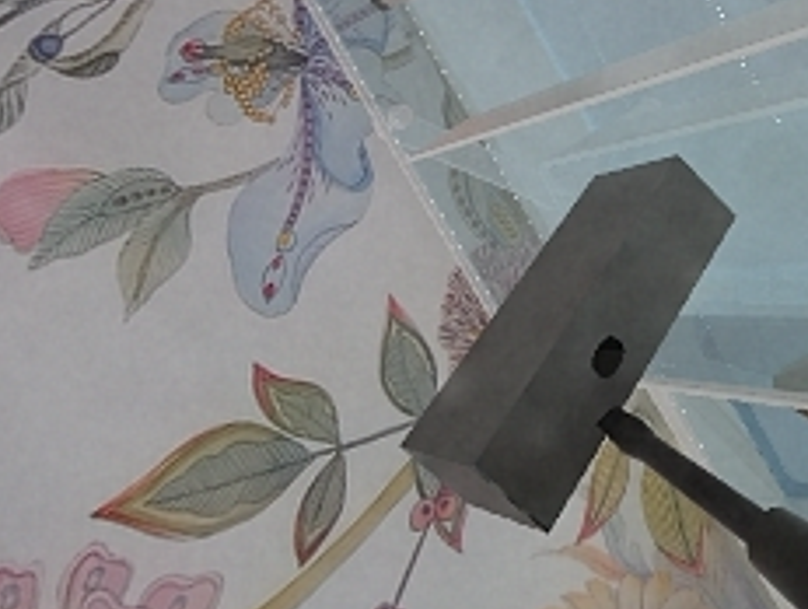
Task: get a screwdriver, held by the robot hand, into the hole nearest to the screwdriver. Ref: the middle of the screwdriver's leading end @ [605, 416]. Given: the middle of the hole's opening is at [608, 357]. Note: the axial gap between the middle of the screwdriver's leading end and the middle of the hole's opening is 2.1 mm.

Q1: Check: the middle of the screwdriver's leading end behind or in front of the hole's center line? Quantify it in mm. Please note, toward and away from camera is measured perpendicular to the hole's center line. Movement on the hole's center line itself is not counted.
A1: in front, 0.8 mm
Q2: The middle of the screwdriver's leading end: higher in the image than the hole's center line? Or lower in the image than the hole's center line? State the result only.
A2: lower
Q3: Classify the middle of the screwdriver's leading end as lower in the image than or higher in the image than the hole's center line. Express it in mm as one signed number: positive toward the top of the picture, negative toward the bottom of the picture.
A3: -9.3
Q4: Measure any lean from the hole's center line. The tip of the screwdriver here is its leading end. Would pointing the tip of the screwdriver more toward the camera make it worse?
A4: No
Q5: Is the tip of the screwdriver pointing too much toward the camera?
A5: No
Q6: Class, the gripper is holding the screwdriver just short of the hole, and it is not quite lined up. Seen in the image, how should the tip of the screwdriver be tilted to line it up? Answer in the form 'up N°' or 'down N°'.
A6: down 12.3°
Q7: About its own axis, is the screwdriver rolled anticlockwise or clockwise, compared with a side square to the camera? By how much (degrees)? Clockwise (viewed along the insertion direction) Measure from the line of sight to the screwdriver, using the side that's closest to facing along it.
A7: Unclear from this view: somewhere between 38.0 degrees clockwise and 9.0 degrees clockwise. I'd look again from closer, or from another side.
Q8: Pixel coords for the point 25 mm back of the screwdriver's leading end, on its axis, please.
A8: [676, 468]
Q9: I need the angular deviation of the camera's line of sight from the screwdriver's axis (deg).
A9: 29.2 degrees
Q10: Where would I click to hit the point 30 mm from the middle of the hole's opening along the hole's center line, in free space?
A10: [718, 362]
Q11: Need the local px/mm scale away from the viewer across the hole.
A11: 5.0
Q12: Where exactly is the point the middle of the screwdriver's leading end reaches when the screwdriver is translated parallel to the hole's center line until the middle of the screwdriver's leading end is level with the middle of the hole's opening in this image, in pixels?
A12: [598, 415]
